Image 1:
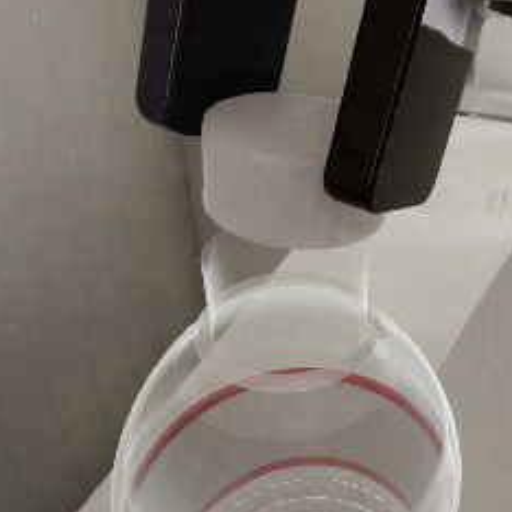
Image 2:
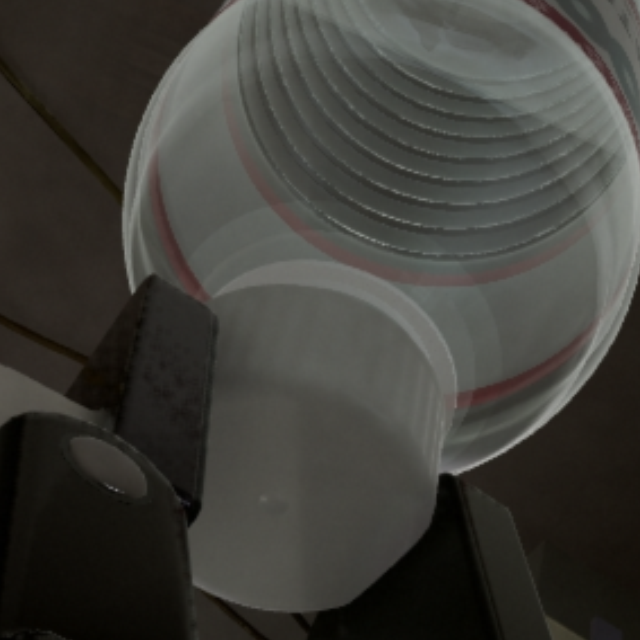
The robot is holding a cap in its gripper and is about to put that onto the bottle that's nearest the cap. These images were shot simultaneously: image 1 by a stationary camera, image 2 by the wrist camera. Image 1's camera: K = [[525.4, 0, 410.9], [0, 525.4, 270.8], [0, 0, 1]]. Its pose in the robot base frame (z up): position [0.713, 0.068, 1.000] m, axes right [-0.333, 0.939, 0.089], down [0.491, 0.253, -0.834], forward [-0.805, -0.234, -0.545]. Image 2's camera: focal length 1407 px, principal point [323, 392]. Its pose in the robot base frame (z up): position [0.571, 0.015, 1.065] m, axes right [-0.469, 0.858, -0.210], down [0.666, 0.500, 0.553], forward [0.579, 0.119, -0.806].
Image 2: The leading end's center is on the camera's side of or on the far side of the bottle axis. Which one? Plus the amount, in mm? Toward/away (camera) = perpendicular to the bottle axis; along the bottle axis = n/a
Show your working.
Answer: Image 2: leading end at [294, 412], bottle at [319, 386]
Image 1: leading end at [297, 201], bottle at [291, 319]
Let g be the gap along the axis, d the offset away from image 2's camera, and s the offset to the right in image 2
s ≈ -1.3 mm
In image 2 it looks 3.0 mm out along the axis: 0.59 g + 0.81 d + 0.01 s = 3.0
In image 1 it looks 18.2 mm out along the axis: 0.78 g - 0.58 d - 0.22 s = 18.2
Solving: g = 16.7 mm, d = -8.4 mm
=> Camera's side, 8.4 mm
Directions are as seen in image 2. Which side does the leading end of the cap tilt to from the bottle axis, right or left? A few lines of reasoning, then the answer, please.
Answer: Leading end at [294, 412]
10 mm back along its center line: [278, 482]
If it were straight, that would be at [267, 478]
The difference has a component of 10.7 px right
At about 11.7 px/mm, that's 10.7 / 11.7 = 0.9 mm
Its tail end leans asin(0.9 / 10) = 5° that way, so its leading end points left
=> Left
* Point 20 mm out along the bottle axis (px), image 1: [286, 206]
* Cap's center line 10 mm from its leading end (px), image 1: [302, 140]
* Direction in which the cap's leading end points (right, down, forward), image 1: [-0.18, 0.82, 0.55]
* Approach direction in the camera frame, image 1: [-0.09, 0.83, 0.54]
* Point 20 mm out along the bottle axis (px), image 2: [273, 504]
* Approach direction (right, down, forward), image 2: [0.21, -0.55, 0.81]
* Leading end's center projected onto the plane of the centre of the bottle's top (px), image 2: [332, 319]
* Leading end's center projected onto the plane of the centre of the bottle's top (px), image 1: [300, 289]
